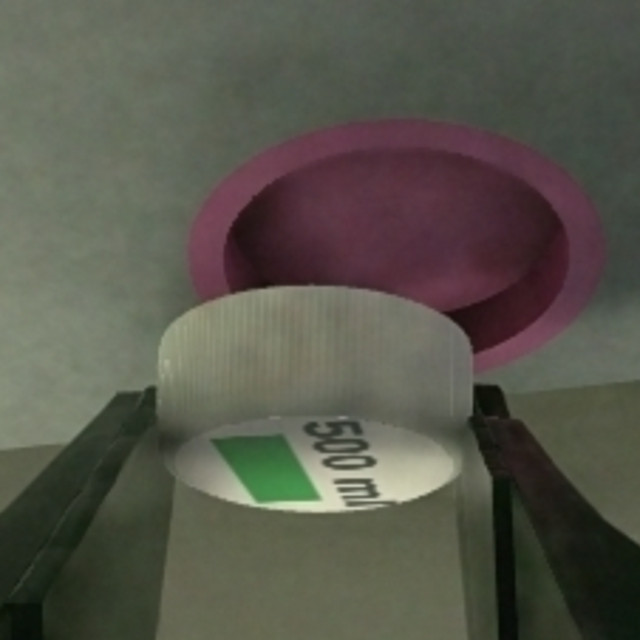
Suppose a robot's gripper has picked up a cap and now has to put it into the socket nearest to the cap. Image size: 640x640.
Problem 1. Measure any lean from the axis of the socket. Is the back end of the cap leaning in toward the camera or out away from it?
away
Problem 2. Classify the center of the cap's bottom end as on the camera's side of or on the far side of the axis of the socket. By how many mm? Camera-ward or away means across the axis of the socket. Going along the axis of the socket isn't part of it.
2.3 mm to the far side
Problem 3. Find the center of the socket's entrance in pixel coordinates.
(396, 268)
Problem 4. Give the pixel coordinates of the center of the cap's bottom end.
(316, 357)
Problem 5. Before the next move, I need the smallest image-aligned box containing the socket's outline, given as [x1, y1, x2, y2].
[223, 147, 569, 367]
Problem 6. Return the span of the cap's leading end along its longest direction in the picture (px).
313
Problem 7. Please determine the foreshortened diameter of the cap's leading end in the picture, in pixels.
130
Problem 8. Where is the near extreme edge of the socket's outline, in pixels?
(400, 146)
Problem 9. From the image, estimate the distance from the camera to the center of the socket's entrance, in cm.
14.7 cm
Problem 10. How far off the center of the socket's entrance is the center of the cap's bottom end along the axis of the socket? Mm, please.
10.1 mm
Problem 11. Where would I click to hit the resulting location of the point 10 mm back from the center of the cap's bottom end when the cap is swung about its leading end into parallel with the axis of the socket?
(314, 438)
